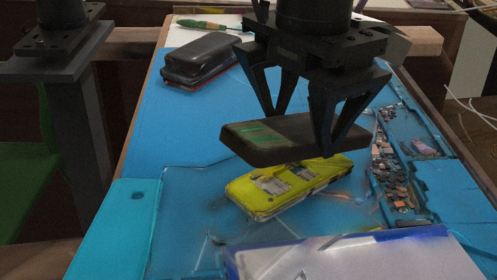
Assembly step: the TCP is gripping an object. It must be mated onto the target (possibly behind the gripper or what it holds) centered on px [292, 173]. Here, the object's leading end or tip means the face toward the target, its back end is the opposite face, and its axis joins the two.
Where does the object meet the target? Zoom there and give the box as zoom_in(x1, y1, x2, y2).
zoom_in(210, 0, 470, 260)
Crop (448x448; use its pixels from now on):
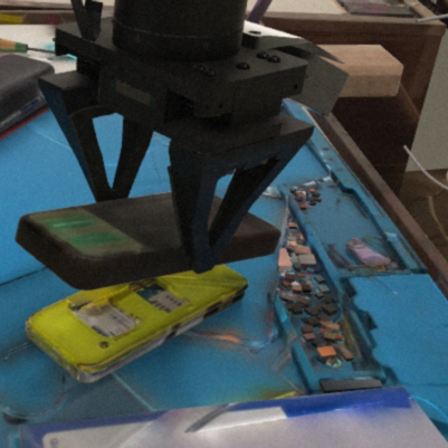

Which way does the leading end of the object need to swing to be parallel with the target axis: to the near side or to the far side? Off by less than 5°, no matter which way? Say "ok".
far side

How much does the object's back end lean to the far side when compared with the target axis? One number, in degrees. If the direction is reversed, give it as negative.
10

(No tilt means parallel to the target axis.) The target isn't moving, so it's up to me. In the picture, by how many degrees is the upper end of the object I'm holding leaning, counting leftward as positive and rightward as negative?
-7°

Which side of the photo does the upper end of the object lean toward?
The right.

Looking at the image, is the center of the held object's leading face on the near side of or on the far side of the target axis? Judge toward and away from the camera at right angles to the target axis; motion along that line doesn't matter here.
near side

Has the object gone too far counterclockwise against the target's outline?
No

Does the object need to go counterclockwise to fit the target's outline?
Yes
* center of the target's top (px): (142, 298)
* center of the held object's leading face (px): (145, 243)
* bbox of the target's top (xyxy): [23, 239, 253, 372]
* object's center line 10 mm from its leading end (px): (149, 226)
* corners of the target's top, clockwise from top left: (23, 317), (183, 239), (253, 281), (90, 372)
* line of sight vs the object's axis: 67°
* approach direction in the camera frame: [-0.01, 0.84, 0.55]
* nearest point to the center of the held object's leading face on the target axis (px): (146, 241)
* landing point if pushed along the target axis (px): (141, 301)
